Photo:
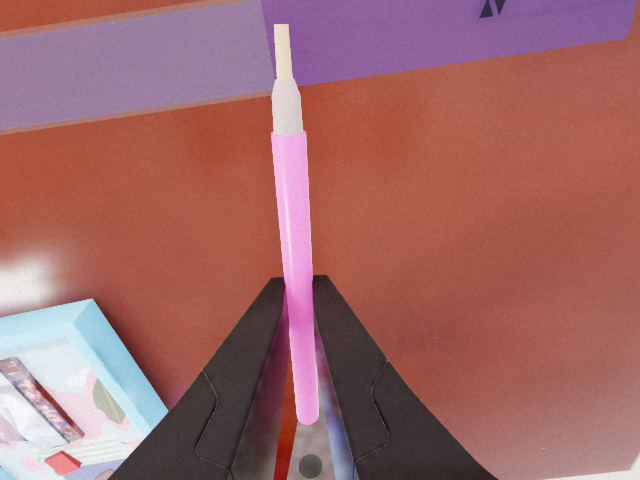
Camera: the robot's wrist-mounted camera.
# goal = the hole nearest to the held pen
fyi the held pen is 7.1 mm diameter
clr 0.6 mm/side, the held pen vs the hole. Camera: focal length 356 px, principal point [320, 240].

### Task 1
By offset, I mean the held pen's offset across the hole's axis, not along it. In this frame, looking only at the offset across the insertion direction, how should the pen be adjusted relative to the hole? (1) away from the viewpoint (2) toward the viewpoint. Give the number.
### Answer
2

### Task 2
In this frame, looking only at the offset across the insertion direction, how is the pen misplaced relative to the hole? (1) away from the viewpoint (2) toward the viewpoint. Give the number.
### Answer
1

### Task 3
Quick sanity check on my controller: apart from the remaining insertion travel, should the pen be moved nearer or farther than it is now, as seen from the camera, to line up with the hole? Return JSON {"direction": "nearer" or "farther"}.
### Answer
{"direction": "nearer"}
